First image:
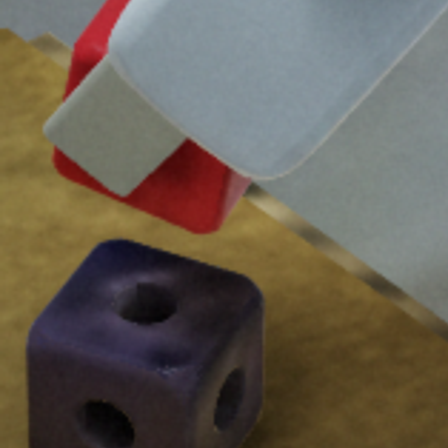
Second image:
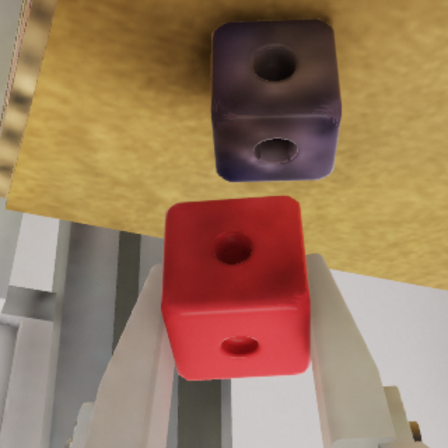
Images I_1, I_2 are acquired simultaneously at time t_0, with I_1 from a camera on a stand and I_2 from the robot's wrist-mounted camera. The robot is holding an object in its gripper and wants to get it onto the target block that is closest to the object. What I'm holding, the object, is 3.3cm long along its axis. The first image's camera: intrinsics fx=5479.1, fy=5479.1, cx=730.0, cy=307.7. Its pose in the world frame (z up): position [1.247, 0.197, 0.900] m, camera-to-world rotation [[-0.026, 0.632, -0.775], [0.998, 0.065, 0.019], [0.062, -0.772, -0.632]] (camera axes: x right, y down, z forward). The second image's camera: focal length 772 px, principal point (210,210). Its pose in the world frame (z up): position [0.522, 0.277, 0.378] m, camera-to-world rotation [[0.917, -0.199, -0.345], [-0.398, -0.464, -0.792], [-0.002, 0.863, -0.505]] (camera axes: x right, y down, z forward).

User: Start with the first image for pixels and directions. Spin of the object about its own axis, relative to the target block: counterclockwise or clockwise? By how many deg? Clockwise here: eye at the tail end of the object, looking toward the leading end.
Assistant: counterclockwise, 2°

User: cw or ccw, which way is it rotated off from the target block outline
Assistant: ccw

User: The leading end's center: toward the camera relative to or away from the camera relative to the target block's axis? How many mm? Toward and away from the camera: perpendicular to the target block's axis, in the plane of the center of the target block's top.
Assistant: away, 10.9 mm

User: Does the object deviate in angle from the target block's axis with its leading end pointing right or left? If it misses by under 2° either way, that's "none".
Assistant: left

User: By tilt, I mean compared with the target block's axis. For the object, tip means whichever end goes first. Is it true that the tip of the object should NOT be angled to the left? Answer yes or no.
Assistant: yes

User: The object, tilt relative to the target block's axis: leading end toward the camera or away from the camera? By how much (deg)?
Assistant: away, 6°

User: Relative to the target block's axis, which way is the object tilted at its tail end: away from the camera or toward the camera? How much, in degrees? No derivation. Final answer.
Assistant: toward, 6°
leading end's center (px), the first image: (164,158)
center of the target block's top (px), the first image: (145,302)
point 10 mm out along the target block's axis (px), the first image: (145,260)
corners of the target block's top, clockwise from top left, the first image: (105,227), (265,276), (187,379), (24,328)
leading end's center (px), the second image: (236,236)
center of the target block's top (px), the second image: (276,152)
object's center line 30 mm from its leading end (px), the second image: (239,335)
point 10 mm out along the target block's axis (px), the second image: (277,183)
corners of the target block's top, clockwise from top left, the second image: (213,118), (341,113), (331,182), (219,186)
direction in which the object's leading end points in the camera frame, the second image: [0.00, -0.76, 0.65]
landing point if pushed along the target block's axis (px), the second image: (234,157)
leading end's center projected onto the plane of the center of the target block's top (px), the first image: (165,265)

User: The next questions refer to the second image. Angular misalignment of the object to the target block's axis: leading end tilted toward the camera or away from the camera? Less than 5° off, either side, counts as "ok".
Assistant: away
